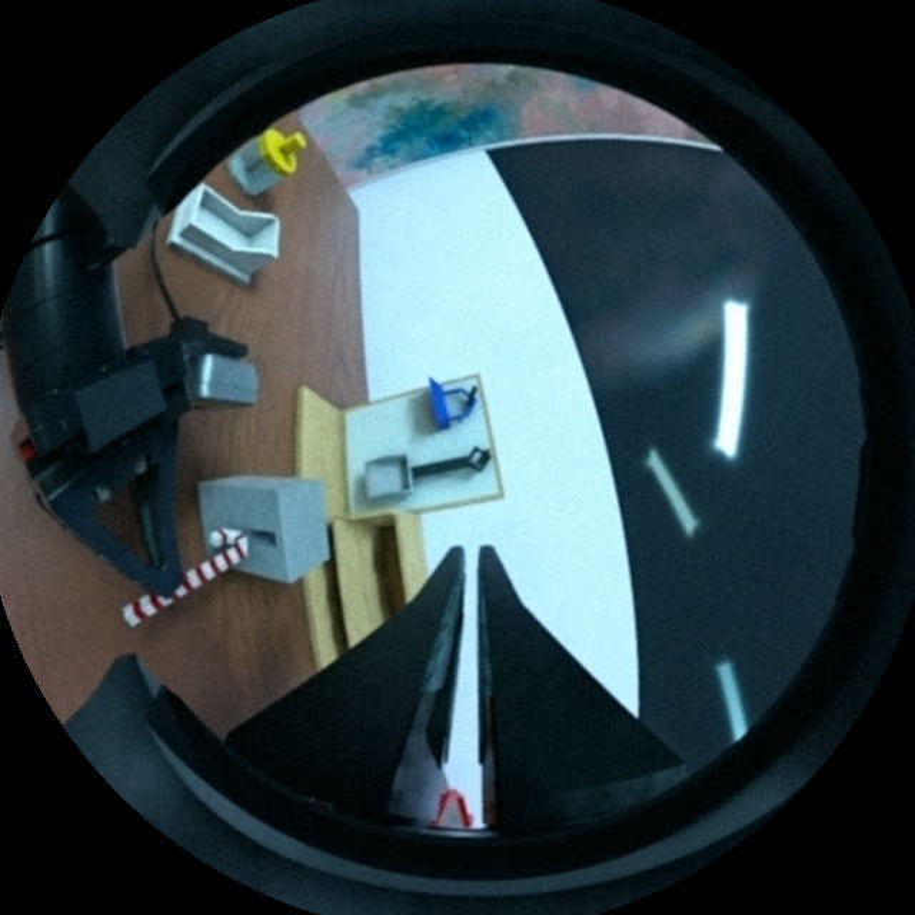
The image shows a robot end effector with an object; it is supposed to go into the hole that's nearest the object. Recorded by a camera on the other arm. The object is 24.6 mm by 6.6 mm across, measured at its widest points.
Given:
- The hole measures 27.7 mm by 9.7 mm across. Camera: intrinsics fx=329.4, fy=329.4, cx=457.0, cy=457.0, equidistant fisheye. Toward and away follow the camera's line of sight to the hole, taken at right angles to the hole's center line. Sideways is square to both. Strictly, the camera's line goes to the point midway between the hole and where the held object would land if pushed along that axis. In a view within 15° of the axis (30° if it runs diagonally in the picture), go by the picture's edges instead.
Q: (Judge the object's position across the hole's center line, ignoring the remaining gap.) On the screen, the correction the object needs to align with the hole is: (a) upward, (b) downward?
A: (b) downward
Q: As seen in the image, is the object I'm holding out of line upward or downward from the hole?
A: upward
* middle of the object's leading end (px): (242, 538)
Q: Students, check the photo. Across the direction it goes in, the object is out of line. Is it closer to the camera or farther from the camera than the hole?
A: Farther
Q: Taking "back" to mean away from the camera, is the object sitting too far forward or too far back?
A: too far back
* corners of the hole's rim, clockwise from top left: (244, 527), (275, 532), (277, 548), (246, 542)
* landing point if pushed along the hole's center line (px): (245, 536)
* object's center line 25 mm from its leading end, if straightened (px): (214, 548)
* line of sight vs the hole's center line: 47°
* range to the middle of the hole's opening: 22.0 cm
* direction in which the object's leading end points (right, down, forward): [0.16, -0.16, 0.97]
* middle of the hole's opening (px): (260, 537)
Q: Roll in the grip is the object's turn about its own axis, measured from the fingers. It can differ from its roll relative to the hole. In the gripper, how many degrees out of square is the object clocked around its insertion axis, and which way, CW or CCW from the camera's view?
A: 26° CW
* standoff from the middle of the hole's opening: 3 mm
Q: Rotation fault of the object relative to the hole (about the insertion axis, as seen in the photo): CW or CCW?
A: CW
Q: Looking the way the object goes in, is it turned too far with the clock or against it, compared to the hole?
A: With it
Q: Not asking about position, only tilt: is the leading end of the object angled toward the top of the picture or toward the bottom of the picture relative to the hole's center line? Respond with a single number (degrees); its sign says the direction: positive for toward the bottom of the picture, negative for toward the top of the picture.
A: -5
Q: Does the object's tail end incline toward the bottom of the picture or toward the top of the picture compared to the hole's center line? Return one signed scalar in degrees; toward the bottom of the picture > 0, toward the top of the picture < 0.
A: 5
